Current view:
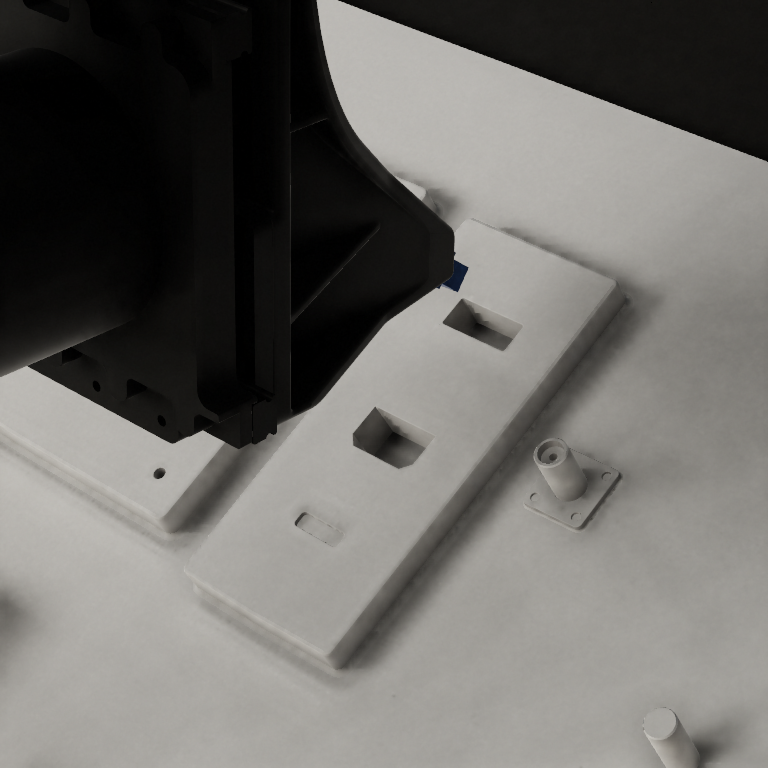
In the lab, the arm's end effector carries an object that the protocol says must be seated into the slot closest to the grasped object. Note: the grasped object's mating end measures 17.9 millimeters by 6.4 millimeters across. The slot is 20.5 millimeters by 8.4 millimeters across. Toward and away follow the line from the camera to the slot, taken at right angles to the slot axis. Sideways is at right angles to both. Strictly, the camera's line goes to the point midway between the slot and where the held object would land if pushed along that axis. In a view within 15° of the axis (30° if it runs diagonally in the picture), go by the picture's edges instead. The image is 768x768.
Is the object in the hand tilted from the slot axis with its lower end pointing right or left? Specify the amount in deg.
Right, 19 deg

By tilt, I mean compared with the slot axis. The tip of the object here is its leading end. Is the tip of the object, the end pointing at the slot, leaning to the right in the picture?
Yes

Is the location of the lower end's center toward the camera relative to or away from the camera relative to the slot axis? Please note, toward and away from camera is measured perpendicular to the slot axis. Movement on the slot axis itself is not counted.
Toward

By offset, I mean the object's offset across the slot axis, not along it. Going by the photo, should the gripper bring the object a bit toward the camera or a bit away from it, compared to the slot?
A bit away from the camera, 4 mm.

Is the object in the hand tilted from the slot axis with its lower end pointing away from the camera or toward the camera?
Away

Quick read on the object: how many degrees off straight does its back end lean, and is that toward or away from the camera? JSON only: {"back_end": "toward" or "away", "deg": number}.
{"back_end": "toward", "deg": 10}

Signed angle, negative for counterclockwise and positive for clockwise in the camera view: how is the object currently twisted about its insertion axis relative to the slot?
-3°

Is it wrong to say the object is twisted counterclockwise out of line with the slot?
No

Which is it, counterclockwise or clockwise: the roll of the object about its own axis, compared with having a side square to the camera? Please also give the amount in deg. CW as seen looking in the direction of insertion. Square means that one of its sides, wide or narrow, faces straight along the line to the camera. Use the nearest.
Counterclockwise, 6 deg

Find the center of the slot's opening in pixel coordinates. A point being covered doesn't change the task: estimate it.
(482, 324)

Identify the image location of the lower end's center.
(435, 269)

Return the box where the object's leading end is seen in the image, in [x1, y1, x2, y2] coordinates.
[402, 247, 468, 292]

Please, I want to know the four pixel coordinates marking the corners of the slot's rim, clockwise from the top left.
(461, 297), (523, 325), (503, 351), (441, 322)

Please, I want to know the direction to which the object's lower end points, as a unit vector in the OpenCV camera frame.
[0.56, 0.24, 0.79]

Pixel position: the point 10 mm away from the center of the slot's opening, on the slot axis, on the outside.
(468, 300)

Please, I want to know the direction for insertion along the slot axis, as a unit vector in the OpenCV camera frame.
[0.36, 0.55, 0.75]

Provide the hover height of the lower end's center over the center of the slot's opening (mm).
30 mm

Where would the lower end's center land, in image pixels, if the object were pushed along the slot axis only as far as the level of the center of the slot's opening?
(477, 342)
